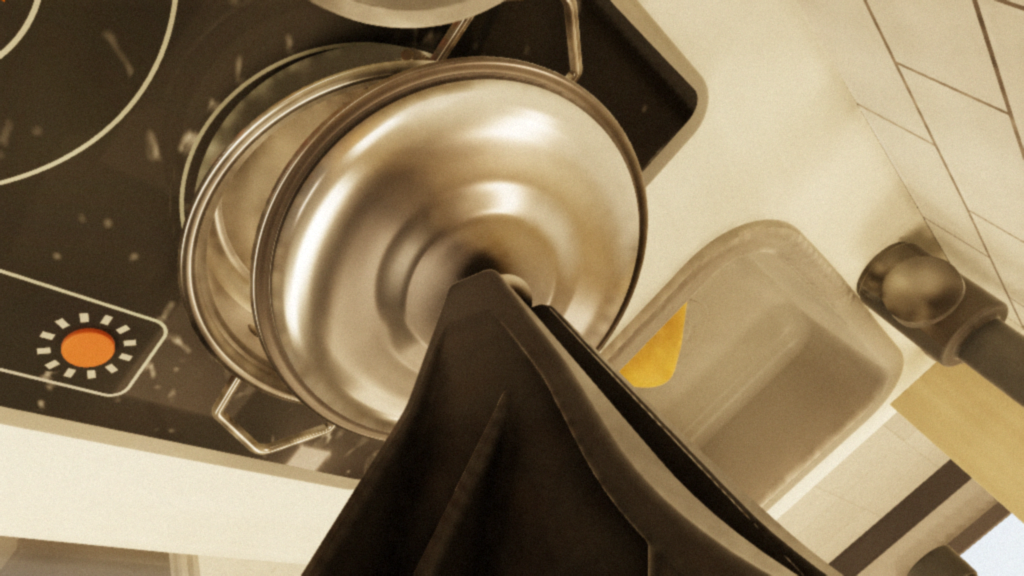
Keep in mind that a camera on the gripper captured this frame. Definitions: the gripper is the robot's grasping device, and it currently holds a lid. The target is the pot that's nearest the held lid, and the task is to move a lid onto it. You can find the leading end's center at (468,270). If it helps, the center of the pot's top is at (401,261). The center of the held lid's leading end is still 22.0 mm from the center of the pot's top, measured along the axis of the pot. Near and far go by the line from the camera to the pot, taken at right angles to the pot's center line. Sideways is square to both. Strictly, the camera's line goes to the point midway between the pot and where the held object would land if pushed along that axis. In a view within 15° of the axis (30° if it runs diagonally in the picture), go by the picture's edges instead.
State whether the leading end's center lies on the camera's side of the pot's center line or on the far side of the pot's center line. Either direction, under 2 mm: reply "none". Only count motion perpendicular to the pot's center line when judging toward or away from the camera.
camera's side
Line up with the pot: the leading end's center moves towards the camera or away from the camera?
away
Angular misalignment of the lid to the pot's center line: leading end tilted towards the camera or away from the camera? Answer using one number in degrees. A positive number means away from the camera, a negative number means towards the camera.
10
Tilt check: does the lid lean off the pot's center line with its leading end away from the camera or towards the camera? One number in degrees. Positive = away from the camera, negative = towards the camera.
10
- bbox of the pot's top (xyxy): [177, 63, 578, 409]
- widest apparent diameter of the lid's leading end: 421 px
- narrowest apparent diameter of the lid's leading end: 355 px
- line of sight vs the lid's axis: 33 degrees
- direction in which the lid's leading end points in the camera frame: [-0.41, -0.44, 0.80]
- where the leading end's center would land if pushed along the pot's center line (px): (434,218)
